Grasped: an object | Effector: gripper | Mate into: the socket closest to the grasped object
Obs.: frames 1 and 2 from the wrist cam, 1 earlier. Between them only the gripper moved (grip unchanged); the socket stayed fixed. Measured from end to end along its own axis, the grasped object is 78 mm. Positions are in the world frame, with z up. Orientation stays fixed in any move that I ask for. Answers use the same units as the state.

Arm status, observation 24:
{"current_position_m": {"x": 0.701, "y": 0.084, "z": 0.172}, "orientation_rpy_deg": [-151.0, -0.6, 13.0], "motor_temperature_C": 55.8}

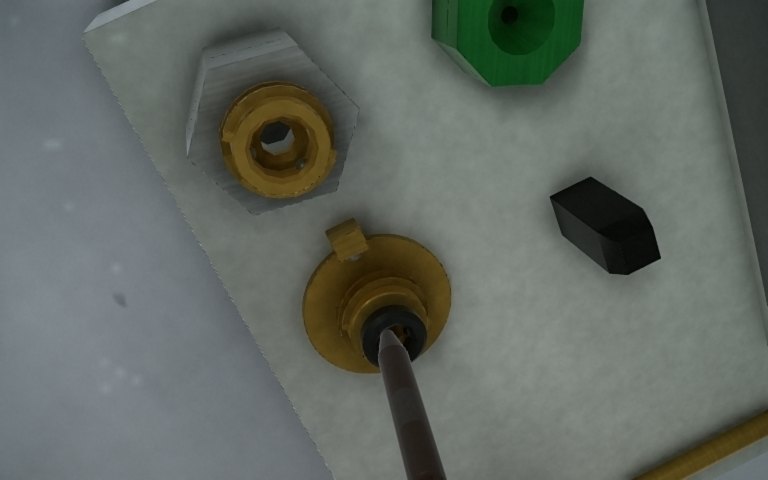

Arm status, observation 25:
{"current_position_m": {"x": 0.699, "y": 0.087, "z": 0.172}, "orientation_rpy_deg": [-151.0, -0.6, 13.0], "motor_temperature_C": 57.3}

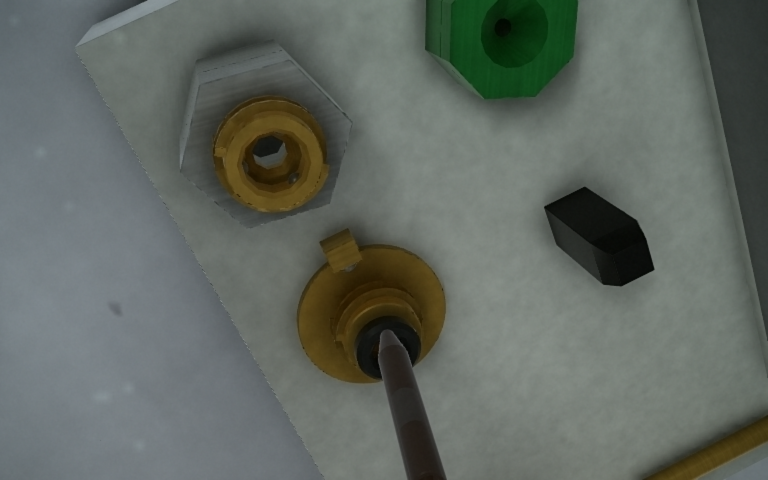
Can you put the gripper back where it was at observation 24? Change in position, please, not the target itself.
{"x": 0.002, "y": -0.003, "z": 0.000}
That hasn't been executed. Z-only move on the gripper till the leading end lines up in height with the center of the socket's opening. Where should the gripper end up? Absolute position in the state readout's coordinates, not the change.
{"x": 0.699, "y": 0.087, "z": 0.170}
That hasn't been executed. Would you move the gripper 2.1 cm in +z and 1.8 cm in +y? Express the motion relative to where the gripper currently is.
{"x": 0.000, "y": 0.018, "z": 0.021}
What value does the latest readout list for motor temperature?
57.3 C
